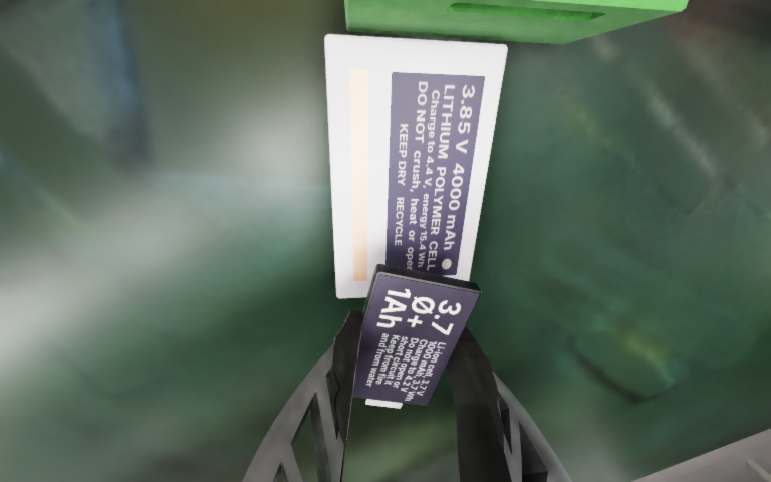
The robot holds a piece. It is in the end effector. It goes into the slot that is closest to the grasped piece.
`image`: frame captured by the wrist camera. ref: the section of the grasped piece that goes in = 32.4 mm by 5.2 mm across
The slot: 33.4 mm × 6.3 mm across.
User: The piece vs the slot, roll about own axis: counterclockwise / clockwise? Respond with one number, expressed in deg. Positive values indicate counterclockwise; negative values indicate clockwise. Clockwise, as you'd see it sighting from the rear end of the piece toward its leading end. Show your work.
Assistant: Across its leading end, its midline runs from (376, 266) to (480, 287)
Matched to the slot, that would run from (377, 267) to (480, 286)
So it's rolled about 2° counterclockwise
Answer: 2
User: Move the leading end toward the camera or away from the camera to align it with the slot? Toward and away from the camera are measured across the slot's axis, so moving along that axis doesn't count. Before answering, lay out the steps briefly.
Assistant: Leading end at (430, 277), slot at (525, 12)
Gap along the axis ≈ 64.4 mm
Pushed straight in, it lands at (459, 6)
Its miss has a component of 8.9 px toward the camera
Scale that way ≈ 1.39 px/mm
Offset = 8.9 / 1.39 = 6.4 mm
Answer: away
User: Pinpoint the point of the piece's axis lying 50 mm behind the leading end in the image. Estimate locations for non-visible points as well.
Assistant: (386, 392)
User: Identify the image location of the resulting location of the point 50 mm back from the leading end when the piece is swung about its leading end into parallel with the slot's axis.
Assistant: (417, 396)
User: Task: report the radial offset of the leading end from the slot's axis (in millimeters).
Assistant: 14.8 mm
